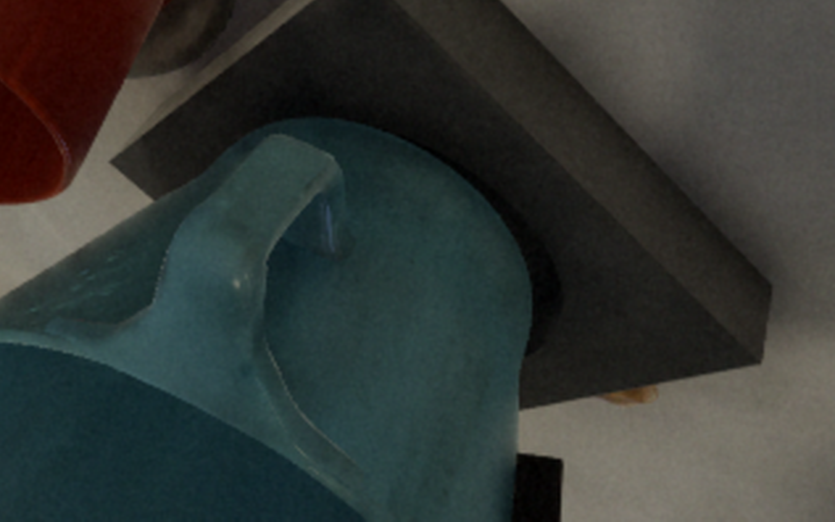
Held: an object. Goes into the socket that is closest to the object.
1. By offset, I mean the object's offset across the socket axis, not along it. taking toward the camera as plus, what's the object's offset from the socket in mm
+5.0 mm
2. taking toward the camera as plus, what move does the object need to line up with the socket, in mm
-5.0 mm
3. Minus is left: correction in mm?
3.8 mm
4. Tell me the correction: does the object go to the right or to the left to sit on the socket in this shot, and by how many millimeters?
To the right, 3.8 millimeters
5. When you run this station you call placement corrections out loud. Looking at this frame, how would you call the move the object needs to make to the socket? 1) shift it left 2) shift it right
2
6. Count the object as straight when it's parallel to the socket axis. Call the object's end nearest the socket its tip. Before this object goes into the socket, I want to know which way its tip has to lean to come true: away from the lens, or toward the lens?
Toward the lens
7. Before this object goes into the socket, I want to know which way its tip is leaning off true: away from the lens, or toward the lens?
Away from the lens
